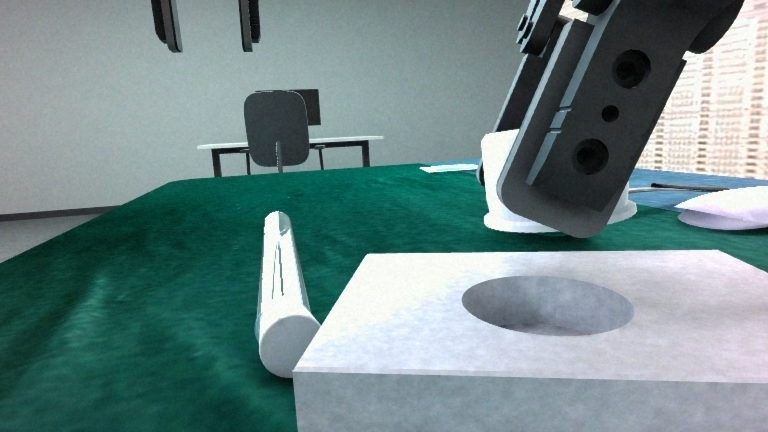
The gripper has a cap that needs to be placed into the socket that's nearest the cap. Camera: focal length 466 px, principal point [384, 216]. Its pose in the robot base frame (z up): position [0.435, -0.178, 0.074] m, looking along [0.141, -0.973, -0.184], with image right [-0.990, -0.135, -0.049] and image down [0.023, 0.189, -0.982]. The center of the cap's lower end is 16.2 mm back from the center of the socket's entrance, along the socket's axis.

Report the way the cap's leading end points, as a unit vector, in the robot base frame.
[-0.10, 0.02, -0.99]
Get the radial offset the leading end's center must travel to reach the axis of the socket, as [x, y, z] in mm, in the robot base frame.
[5.7, 15.0, 0.0]
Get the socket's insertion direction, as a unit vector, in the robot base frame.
[0.00, 0.00, -1.00]
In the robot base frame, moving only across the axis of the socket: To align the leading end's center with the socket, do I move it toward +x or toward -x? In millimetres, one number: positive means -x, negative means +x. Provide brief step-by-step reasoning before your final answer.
Move to the right ≈ -2.5 mm, along [-0.98, 0.20, 0.00]
Move further from the camera ≈ -15.8 mm, along [-0.20, -0.98, 0.00]
x: -2.5 × -0.98 + -15.8 × -0.2 = 5.6 mm
=> -5.6
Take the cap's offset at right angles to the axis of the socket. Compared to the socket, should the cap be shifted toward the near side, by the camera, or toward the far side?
Toward the near side, 15.8 mm.
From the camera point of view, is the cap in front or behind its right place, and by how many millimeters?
Behind, 15.8 mm
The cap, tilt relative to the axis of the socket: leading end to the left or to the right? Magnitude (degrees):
right, 6°
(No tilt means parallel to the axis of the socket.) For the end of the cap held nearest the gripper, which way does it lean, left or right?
left
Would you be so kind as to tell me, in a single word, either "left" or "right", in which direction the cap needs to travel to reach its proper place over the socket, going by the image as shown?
left
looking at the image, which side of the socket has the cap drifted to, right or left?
right
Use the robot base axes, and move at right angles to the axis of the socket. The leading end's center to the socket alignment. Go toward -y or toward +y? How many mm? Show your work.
Move to the right ≈ -2.5 mm, along [-0.98, 0.20, 0.00]
Move further from the camera ≈ -15.8 mm, along [-0.20, -0.98, 0.00]
y: -2.5 × 0.2 + -15.8 × -0.98 = 15.0 mm
=> +y, 15.0 mm
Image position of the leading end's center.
[556, 215]
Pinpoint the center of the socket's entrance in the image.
[543, 300]
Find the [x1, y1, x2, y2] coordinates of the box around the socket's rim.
[461, 275, 634, 336]
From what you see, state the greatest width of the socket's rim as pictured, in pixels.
173 px
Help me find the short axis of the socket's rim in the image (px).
59 px
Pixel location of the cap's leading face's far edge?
[555, 203]
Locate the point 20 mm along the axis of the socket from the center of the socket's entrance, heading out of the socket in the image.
[544, 212]
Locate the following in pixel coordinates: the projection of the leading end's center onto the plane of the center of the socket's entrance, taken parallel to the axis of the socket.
[555, 279]
